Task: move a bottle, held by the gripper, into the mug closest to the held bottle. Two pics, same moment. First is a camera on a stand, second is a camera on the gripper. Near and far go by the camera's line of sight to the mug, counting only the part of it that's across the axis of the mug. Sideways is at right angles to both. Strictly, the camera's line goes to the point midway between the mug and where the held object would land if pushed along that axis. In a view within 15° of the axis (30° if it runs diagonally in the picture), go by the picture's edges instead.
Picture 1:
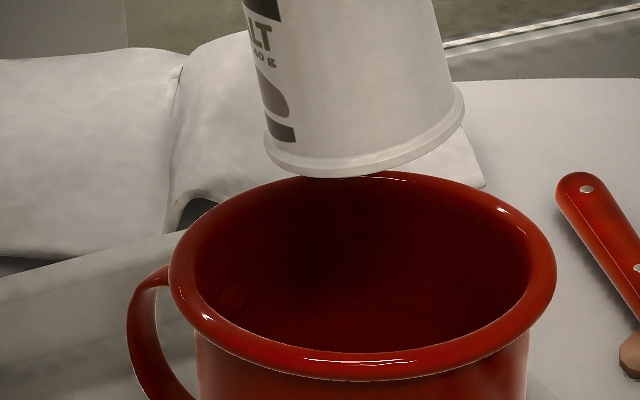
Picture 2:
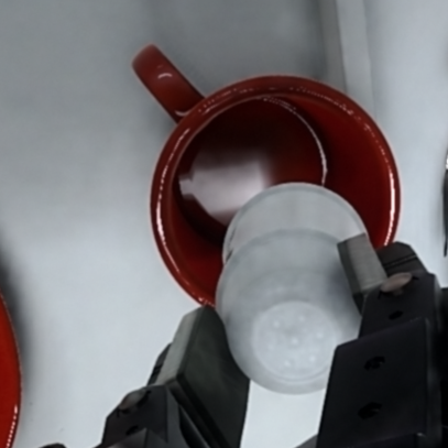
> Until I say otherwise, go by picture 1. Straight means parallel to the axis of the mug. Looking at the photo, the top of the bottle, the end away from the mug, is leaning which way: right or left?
left

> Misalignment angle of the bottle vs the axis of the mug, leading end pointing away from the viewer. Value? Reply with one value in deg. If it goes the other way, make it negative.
0

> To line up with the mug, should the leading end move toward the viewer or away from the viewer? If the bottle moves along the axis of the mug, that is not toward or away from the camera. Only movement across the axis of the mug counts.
away

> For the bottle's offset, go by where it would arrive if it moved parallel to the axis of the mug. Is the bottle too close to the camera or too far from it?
Too close

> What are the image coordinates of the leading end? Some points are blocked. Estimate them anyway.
(364, 127)

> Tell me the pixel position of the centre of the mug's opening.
(363, 257)

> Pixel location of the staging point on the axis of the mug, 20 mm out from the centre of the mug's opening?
(361, 182)

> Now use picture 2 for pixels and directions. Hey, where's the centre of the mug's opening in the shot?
(281, 212)

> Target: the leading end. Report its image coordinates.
(297, 256)

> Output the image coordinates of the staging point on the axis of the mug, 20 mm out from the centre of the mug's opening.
(290, 226)

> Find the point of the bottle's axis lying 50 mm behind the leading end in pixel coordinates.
(295, 309)

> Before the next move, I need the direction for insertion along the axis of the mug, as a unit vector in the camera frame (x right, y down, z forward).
[-0.18, -0.39, 0.90]

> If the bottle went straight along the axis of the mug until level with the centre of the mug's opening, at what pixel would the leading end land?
(280, 227)

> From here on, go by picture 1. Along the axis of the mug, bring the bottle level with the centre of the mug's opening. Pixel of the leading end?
(368, 268)

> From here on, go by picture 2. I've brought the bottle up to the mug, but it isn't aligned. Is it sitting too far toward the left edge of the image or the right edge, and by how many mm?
The left edge, 3.2 mm

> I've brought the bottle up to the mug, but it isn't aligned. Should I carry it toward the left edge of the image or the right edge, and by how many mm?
The right edge, 3.2 mm

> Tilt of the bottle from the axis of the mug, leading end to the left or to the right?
right
